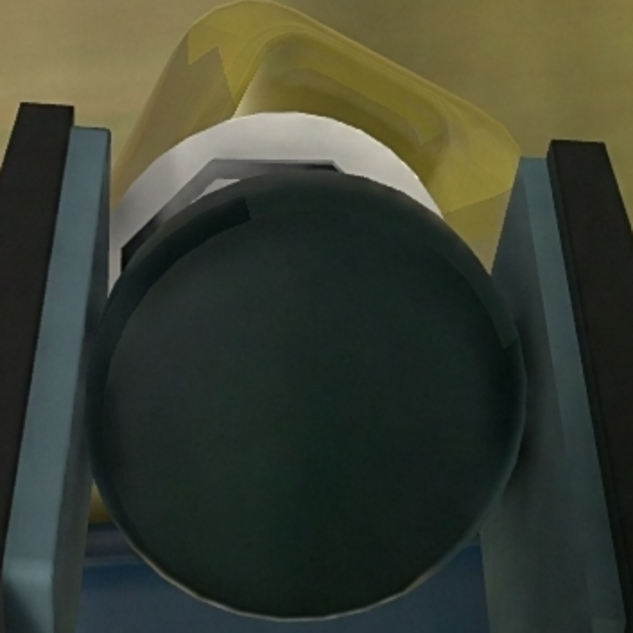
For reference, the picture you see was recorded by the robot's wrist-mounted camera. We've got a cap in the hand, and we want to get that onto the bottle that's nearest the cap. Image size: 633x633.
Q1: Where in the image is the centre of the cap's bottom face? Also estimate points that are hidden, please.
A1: [299, 377]

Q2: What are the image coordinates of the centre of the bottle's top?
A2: [269, 313]

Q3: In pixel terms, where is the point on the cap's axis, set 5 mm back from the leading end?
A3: [303, 396]

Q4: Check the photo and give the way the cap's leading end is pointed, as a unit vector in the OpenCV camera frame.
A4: [0.00, -0.03, 1.00]

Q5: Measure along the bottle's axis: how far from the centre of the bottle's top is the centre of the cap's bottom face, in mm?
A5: Unclear from nearly end-on: roughly 7 to 21 mm. A side view would help.

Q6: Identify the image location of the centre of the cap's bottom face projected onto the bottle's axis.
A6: [260, 337]

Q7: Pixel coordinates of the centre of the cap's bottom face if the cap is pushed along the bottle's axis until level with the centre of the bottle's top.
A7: [304, 350]

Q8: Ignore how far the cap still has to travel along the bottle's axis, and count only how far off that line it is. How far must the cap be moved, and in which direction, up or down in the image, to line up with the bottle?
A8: 3 mm up

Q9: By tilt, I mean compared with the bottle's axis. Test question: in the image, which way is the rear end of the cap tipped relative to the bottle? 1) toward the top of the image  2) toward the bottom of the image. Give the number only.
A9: 2

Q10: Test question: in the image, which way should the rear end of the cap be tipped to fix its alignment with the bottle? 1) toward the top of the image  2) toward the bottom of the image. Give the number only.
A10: 1
